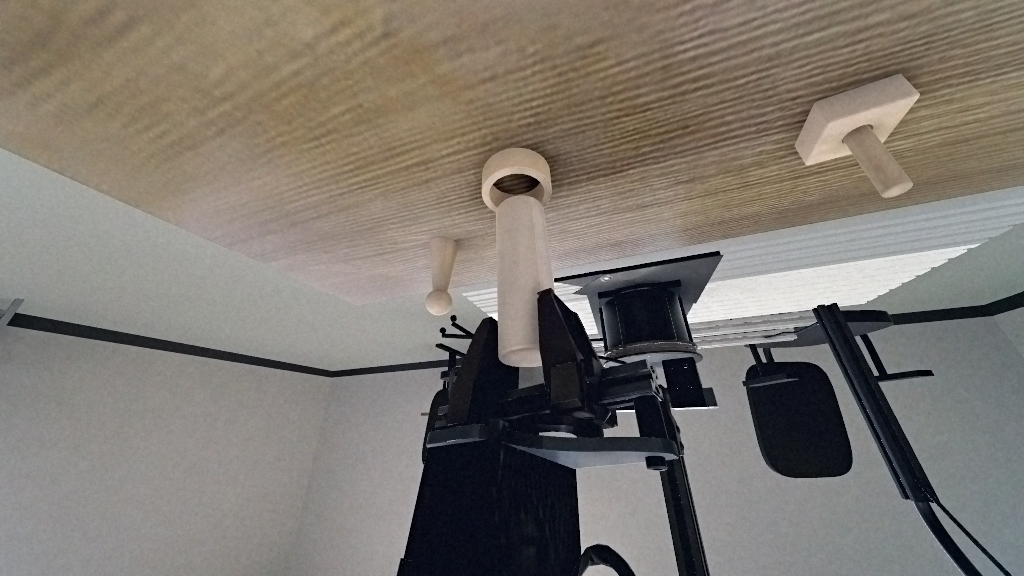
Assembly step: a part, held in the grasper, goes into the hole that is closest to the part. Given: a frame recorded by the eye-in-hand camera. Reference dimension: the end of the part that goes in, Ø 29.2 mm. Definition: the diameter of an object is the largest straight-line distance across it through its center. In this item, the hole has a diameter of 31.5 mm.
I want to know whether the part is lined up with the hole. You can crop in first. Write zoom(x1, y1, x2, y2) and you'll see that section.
zoom(290, 110, 630, 450)
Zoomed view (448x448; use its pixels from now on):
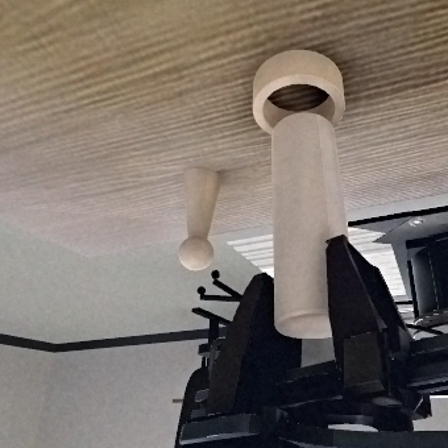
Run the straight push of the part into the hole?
Not yet. Swing the part's tail end 5.6° away from the camera, pivoting on its leading end. Move the part 1 mm left and 10 mm toward the camera. Then slide it straight in.
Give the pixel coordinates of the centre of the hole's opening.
(298, 112)
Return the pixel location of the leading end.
(303, 136)
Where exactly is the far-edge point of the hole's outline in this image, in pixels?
(299, 135)
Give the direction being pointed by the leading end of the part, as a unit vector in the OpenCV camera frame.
[-0.04, -0.86, 0.51]
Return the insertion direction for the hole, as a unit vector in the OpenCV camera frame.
[-0.02, -0.91, 0.42]
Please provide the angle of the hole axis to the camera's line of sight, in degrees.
47.7
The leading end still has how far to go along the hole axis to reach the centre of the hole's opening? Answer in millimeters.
5 mm
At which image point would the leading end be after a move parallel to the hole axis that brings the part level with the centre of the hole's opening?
(302, 127)
